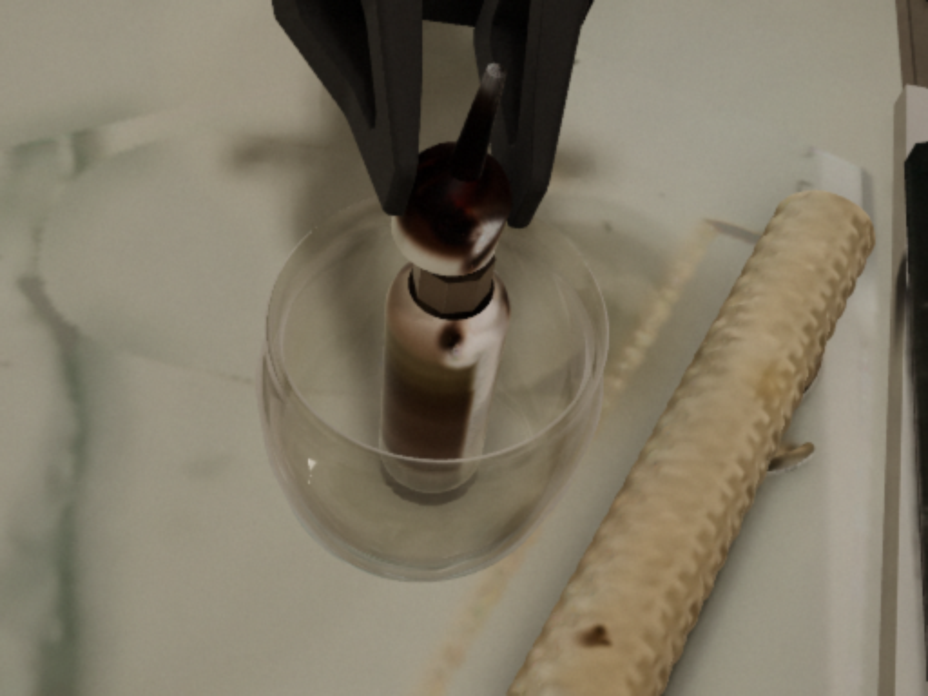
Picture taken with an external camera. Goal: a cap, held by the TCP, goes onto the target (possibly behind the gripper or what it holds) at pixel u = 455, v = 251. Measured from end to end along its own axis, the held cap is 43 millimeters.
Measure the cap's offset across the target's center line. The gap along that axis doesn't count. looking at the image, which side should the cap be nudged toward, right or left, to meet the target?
right
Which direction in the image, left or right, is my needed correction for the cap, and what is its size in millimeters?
Right, 2.8 mm
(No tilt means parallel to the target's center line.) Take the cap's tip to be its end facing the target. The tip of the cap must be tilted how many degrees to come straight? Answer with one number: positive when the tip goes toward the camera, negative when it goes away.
-2°
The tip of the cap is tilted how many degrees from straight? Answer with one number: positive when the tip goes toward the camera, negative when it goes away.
+2°
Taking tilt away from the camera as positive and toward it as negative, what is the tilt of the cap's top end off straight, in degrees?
+2°
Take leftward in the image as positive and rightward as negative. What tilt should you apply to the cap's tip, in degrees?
-7°
